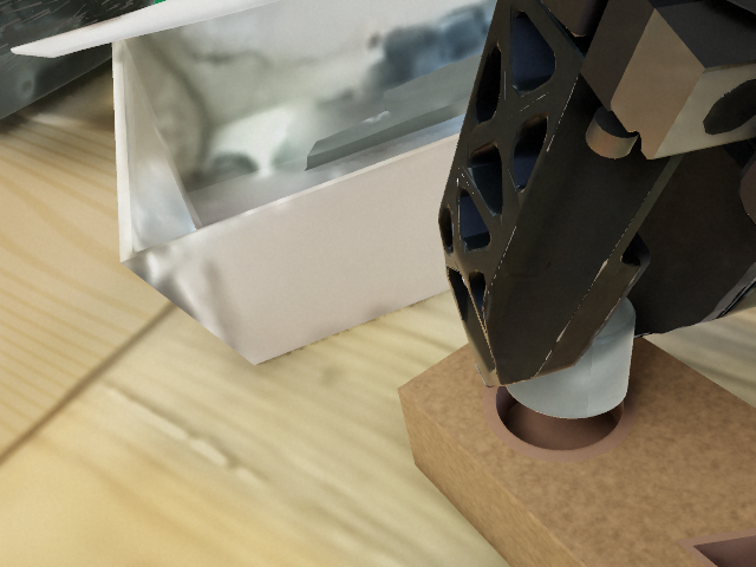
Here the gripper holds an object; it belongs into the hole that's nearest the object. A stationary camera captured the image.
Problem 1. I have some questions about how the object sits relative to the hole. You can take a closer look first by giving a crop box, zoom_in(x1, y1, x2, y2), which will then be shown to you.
zoom_in(410, 260, 710, 560)
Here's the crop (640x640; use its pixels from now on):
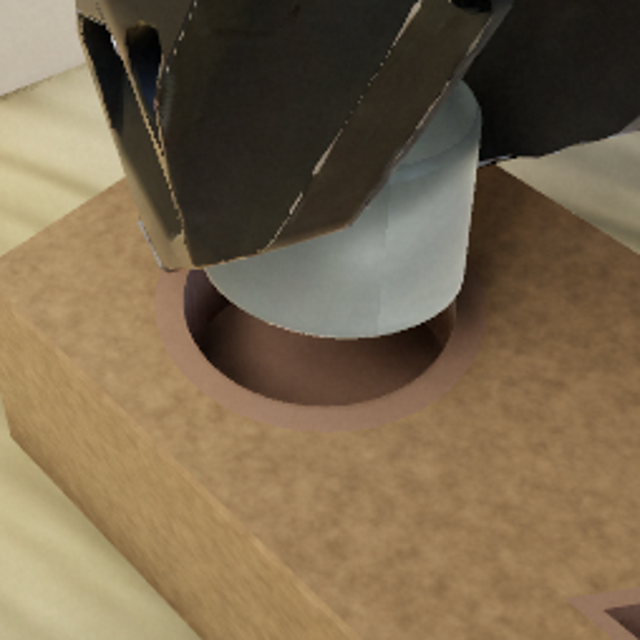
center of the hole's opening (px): (316, 298)
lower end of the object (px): (329, 260)
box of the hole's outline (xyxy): [184, 202, 455, 406]
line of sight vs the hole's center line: 41 degrees
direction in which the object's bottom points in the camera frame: [0.07, 0.87, 0.48]
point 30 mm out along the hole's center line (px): (309, 42)
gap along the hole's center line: 6.5 mm
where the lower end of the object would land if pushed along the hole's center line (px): (330, 310)
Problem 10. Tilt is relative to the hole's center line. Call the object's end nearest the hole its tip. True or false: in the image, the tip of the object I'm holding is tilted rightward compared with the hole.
False
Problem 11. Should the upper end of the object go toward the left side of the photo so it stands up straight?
Yes
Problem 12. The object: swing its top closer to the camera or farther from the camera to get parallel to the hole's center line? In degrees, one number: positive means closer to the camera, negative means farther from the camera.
12
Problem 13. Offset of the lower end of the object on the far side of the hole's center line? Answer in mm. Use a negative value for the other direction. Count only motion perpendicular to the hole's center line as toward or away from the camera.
-1.3
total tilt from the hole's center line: 12 degrees
